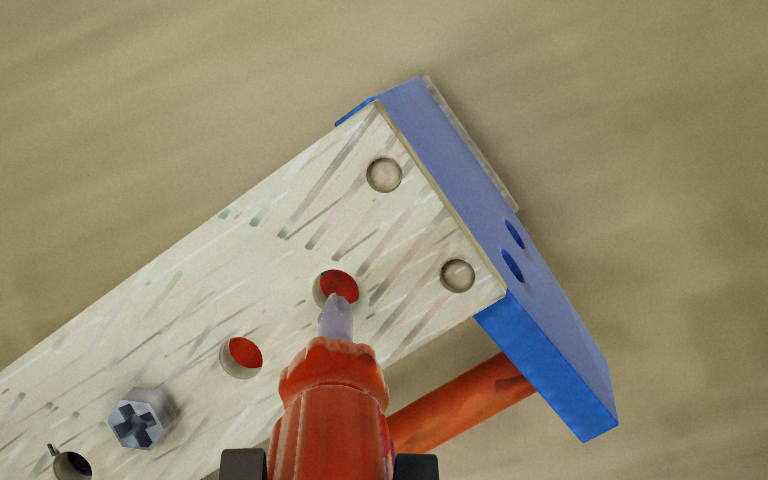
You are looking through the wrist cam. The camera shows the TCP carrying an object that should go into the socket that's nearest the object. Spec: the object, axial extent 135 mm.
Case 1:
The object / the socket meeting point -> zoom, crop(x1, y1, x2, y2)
crop(280, 190, 420, 330)
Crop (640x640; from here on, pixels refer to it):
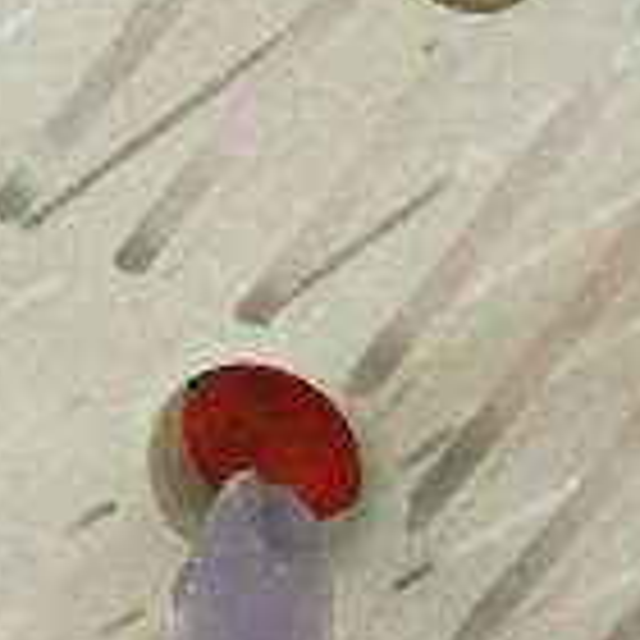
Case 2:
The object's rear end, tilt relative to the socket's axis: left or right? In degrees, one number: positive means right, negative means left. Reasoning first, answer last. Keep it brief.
Leading end at (254, 503)
20 mm back along its center line: (253, 620)
If it were straight, that would be at (177, 610)
The difference has a component of 74.3 px right
At about 16.07 px/mm, that's 74.3 / 16.07 = 4.6 mm
Its rear end leans asin(4.6 / 20) = 13° that way, so its leading end points left
So: 13
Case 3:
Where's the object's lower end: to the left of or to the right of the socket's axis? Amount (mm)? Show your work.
Leading end at (254, 503), socket at (252, 467)
Gap along the axis ≈ 8.7 mm
Pushed straight in, it lands at (284, 462)
Its miss has a component of 31.9 px right
Scale that way ≈ 14.37 px/mm
Offset = 31.9 / 14.37 = 2.2 mm
So: 2.2 mm right
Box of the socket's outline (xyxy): [148, 364, 358, 568]
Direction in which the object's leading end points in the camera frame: [-0.05, -0.28, 0.96]
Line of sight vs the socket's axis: 23 degrees
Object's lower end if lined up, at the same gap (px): (221, 508)
